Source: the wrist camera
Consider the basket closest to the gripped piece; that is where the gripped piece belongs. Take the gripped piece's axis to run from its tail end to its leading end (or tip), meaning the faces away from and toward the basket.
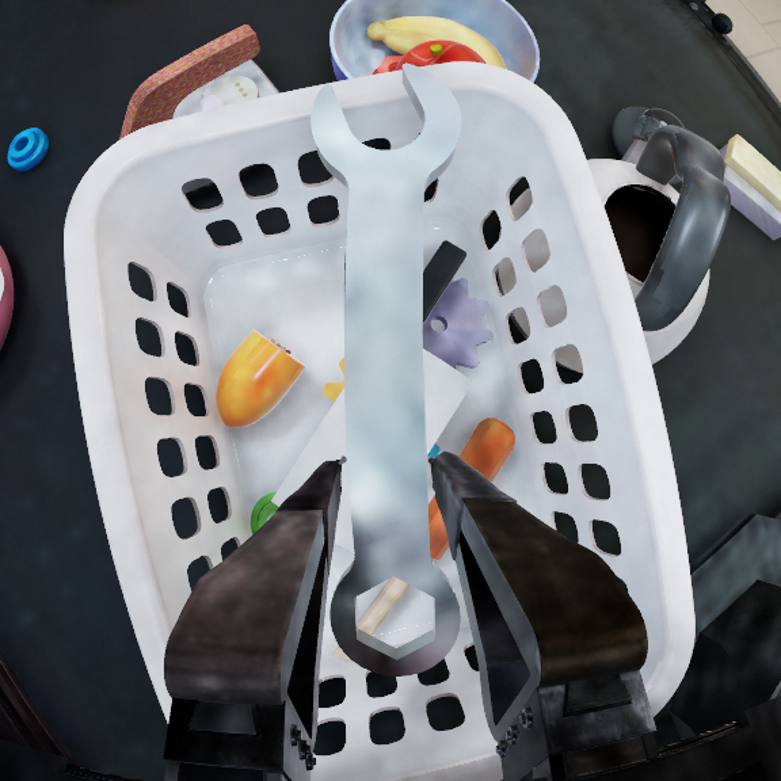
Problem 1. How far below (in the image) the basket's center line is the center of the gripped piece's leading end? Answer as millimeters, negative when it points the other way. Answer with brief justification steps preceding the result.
Leading end at (399, 358), basket at (384, 444)
Gap along the axis ≈ 19.0 mm
Pushed straight in, it lands at (394, 367)
Its miss has a component of 76.7 px up in the image
Scale that way ≈ 3.13 px/mm
Offset = 76.7 / 3.13 = 24.5 mm
Answer: -24.5
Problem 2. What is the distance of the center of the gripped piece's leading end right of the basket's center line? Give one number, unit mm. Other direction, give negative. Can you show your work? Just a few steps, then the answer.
Leading end at (399, 358), basket at (384, 444)
Gap along the axis ≈ 19.0 mm
Pushed straight in, it lands at (394, 367)
Its miss has a component of 10.2 px right
Scale that way ≈ 3.13 px/mm
Offset = 10.2 / 3.13 = 3.3 mm
Answer: 3.3
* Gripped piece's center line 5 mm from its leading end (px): (399, 357)
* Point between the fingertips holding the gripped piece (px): (387, 463)
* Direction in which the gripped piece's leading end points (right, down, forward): [0.03, 0.02, 1.00]
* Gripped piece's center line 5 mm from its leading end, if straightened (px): (400, 356)
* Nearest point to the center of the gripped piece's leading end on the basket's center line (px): (387, 445)
